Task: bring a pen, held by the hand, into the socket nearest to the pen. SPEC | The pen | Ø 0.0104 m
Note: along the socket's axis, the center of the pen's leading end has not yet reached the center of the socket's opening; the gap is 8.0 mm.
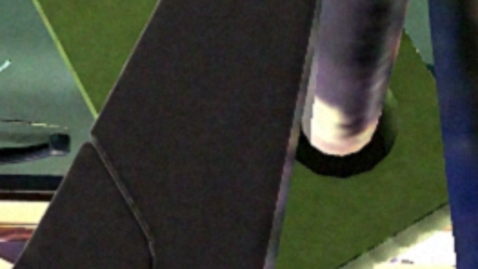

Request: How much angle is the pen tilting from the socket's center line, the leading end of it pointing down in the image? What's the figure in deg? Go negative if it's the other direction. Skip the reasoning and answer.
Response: 6
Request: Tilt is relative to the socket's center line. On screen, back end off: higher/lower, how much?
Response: Higher, 6°
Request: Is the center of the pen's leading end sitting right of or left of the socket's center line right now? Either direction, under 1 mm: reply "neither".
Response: neither
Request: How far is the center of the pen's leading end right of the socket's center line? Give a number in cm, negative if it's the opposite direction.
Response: -0.05
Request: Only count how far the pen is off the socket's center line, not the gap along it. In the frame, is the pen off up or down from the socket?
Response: down
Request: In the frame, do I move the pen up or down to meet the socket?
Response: up
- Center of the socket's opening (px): (340, 119)
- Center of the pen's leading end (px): (338, 123)
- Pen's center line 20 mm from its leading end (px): (348, 63)
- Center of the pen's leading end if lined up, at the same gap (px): (344, 104)
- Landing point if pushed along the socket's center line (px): (335, 137)
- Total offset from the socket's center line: 0.26 cm
